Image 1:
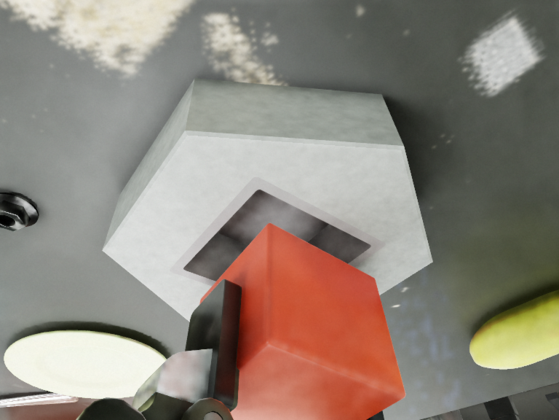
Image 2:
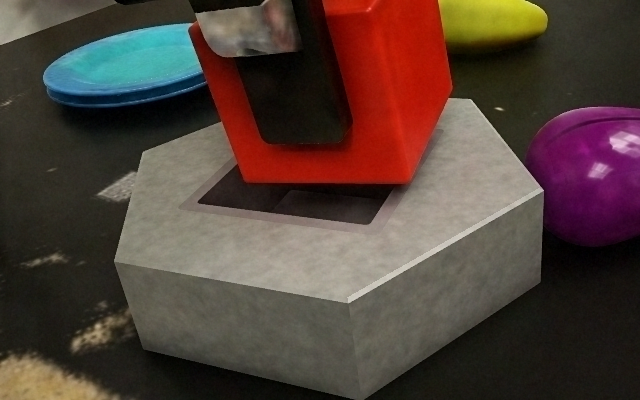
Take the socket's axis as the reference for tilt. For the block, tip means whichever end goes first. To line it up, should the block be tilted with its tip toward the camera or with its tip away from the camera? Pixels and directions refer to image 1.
Tilt it 8° with its tip toward the camera.
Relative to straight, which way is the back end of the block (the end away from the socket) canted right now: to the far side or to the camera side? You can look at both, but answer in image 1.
Camera side
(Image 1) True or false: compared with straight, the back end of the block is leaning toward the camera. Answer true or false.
true
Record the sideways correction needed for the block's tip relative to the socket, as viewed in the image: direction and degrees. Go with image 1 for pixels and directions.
Left, 2°
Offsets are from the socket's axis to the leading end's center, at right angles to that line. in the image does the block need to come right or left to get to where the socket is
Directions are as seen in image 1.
left
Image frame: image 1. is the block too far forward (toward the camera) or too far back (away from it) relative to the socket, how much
too far back, 11.5 mm
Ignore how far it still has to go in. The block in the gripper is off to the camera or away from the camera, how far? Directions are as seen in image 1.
Away from the camera, 11.5 mm.
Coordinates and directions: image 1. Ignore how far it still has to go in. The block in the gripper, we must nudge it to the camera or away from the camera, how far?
To the camera, 11.5 mm.
